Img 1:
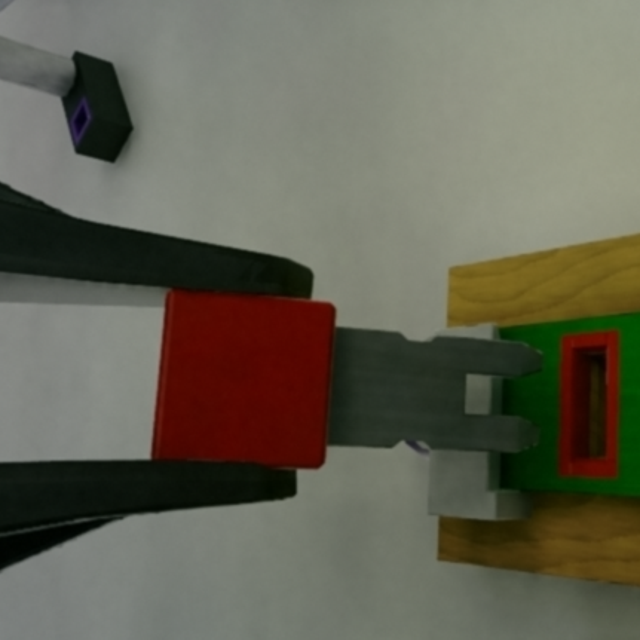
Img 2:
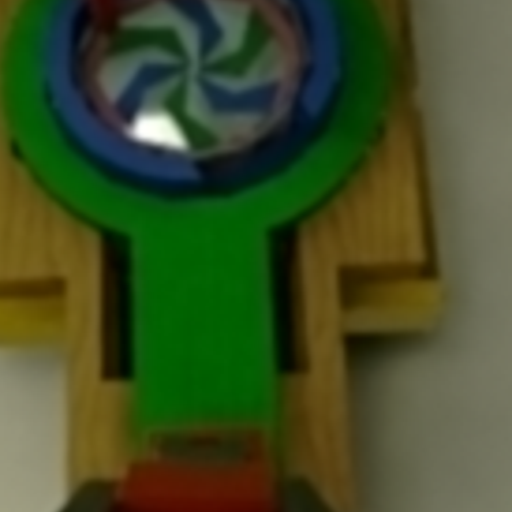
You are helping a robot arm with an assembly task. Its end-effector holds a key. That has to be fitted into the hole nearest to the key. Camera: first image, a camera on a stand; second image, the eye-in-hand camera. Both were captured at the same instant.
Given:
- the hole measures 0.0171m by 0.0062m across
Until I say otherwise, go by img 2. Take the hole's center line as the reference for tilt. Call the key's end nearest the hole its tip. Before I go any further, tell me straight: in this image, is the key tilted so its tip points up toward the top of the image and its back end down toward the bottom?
Yes

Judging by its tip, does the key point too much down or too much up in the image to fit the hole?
up

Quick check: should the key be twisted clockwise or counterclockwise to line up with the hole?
counterclockwise
